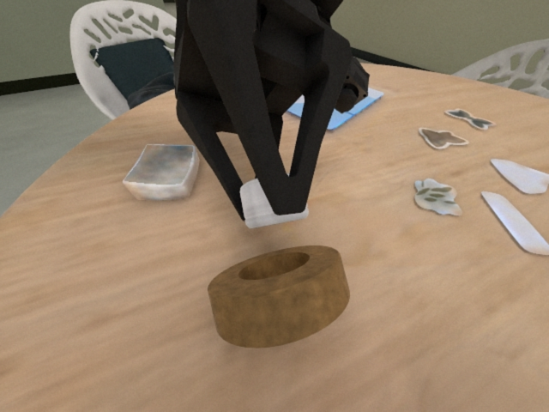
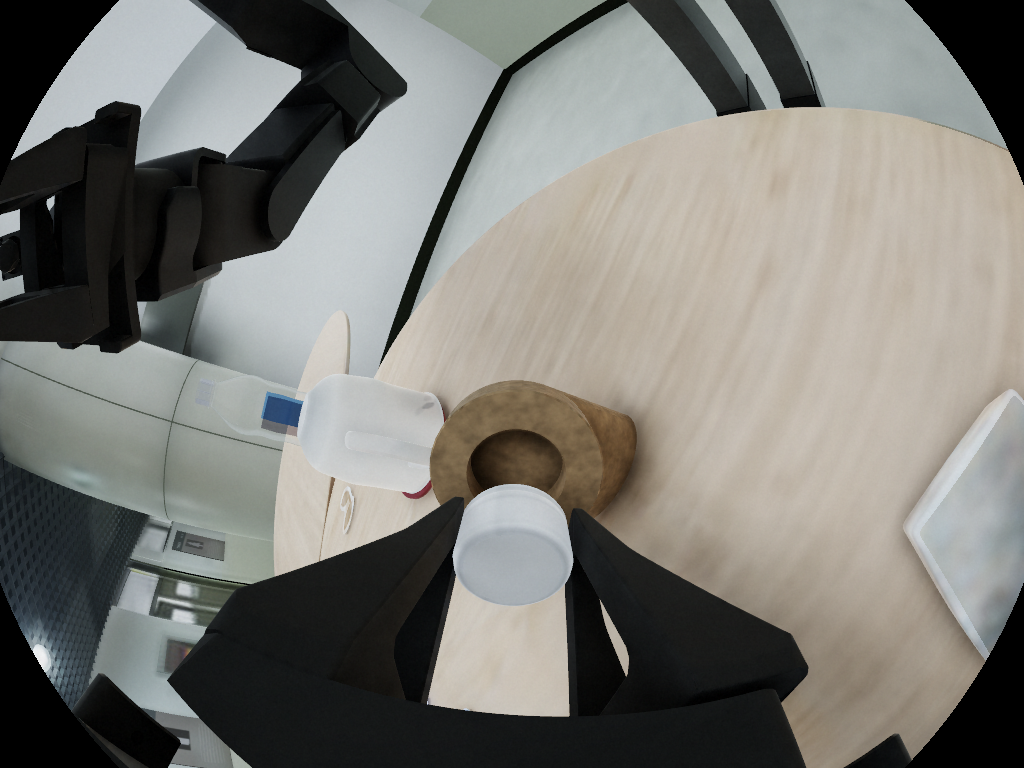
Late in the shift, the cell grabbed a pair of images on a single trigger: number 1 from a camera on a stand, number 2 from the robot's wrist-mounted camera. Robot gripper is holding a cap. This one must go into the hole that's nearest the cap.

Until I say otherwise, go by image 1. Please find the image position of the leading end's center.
[278, 223]
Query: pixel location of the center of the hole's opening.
[274, 264]
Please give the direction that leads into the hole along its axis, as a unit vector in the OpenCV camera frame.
[0.24, 0.97, -0.04]
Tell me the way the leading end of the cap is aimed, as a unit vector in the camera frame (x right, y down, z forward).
[0.18, 0.98, -0.09]
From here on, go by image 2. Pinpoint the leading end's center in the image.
[513, 523]
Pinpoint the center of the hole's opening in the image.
[516, 476]
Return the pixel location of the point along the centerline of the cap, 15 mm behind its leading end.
[512, 555]
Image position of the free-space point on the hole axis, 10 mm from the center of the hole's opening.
[515, 489]
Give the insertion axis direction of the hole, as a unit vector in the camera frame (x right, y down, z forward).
[0.02, -0.20, 0.98]
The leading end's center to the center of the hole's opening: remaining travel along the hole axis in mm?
18 mm
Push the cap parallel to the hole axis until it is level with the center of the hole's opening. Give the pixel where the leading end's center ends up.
[514, 496]
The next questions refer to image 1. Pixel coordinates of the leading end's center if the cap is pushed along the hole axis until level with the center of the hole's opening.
[286, 258]
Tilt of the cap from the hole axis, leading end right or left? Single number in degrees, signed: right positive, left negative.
-3
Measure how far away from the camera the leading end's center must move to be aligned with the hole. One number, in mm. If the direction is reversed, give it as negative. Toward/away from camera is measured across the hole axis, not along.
-4
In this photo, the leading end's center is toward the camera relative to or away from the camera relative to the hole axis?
Away
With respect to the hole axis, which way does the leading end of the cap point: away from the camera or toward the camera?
Toward
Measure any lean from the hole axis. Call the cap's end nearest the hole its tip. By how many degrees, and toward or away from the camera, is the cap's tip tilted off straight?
3 degrees, toward the camera.
